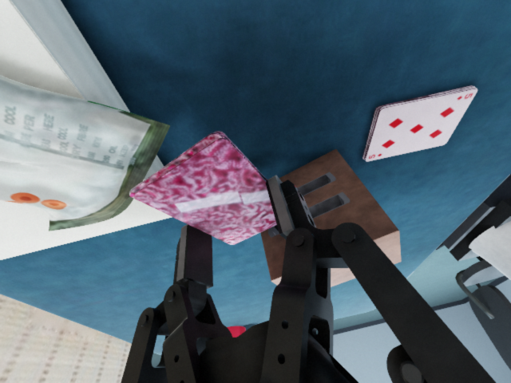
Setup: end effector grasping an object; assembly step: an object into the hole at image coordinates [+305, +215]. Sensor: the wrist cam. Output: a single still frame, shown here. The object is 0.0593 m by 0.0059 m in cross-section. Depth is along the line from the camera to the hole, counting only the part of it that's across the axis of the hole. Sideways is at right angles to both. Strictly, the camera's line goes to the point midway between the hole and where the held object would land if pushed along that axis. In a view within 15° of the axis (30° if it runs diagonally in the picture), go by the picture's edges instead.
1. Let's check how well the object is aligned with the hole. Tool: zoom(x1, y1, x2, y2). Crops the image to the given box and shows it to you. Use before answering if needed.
zoom(120, 90, 400, 370)
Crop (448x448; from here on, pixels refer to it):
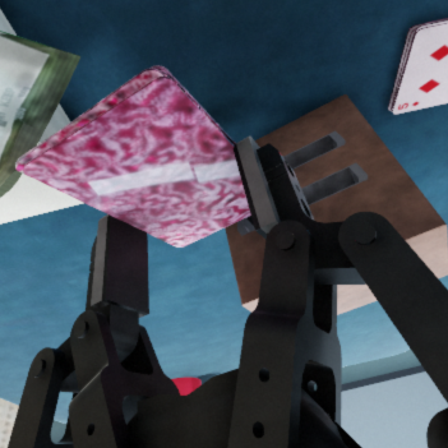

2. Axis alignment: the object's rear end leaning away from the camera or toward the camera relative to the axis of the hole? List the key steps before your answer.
Leading end at [228, 220]
50 mm back along its center line: [162, 175]
If it were straight, that would be at [167, 161]
The difference has a component of 7.2 px toward the camera
At about 1.67 px/mm, that's 7.2 / 1.67 = 4.3 mm
Its rear end leans asin(4.3 / 50) = 5° that way, so its leading end points away from the camera
Answer: toward

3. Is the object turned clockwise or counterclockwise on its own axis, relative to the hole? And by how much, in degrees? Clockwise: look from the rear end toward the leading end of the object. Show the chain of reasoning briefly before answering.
Across its leading end, its midline runs from [181, 243] to [279, 195]
Matched to the hole, that would run from [181, 244] to [279, 194]
So it's rolled about 1° clockwise
Answer: clockwise, 1°

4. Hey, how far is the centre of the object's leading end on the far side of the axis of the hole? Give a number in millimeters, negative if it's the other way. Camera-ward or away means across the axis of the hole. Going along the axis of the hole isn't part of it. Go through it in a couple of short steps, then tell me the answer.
Leading end at [228, 220], hole at [297, 200]
Gap along the axis ≈ 25.1 mm
Pushed straight in, it lands at [249, 241]
Its miss has a component of 2.0 px toward the camera
Scale that way ≈ 1.62 px/mm
Offset = 2.0 / 1.62 = 1.2 mm
Answer: -1.2

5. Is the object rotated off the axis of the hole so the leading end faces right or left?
right

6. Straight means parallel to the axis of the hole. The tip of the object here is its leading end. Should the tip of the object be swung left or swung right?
It should be swung left.
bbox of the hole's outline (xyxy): [244, 170, 358, 229]
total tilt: 7°
